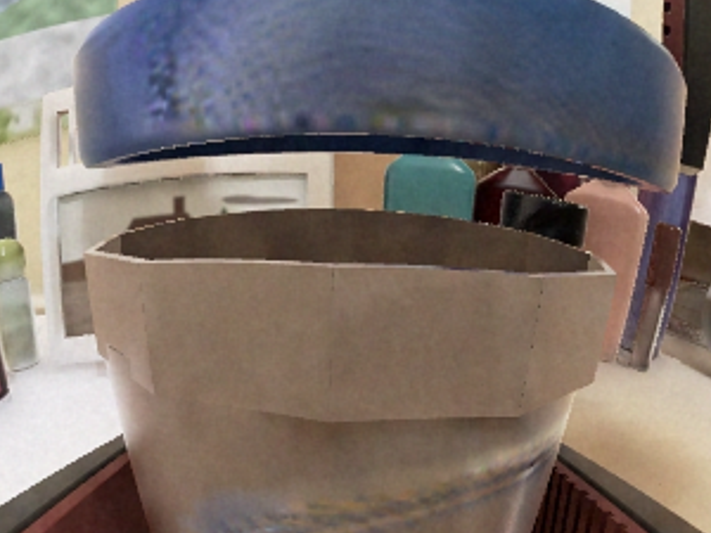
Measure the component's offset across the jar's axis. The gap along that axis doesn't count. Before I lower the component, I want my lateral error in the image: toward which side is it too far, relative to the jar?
The right.
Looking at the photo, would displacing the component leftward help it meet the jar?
Yes
